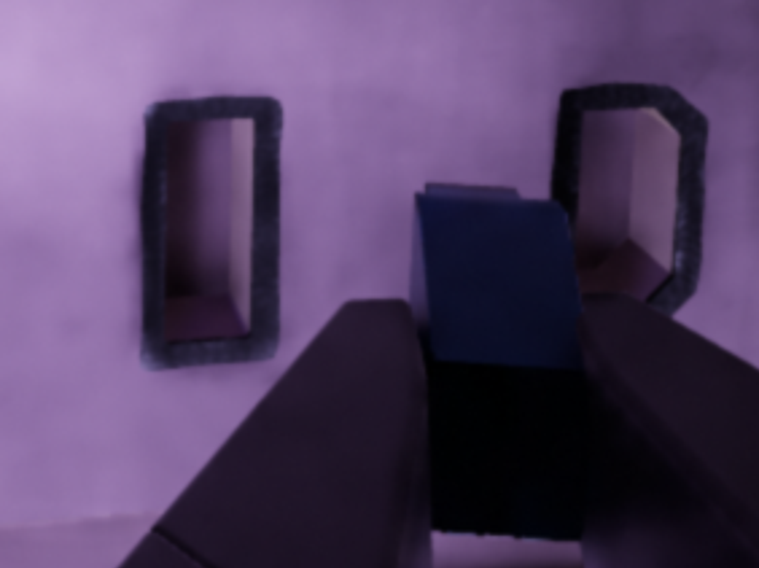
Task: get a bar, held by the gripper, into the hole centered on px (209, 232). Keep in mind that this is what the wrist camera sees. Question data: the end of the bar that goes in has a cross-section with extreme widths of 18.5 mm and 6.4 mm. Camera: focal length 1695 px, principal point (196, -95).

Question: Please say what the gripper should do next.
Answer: Swing the bar's rear end 14 deg right and 7 deg toward the bottom of the picture, pivoting on its leading end. Turn it 2 deg counterclockwise, as seen from its rear end. Move the bar 13.8 mm left and 1.8 mm toward the bottom of the picture. Then slide it straight in.
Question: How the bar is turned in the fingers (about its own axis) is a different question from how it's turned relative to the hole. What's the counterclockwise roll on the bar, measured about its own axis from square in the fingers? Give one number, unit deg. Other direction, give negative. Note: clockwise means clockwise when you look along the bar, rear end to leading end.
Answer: -6
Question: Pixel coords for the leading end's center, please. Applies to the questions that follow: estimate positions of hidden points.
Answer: (463, 314)
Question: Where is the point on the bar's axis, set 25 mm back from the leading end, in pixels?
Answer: (506, 447)
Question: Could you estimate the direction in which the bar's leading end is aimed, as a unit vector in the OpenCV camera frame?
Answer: [0.06, -0.06, 1.00]
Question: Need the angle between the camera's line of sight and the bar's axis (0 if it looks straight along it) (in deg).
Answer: 18 deg
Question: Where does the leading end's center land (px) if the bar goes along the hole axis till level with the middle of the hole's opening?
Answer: (371, 200)
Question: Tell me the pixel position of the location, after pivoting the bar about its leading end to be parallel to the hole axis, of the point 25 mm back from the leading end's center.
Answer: (611, 496)
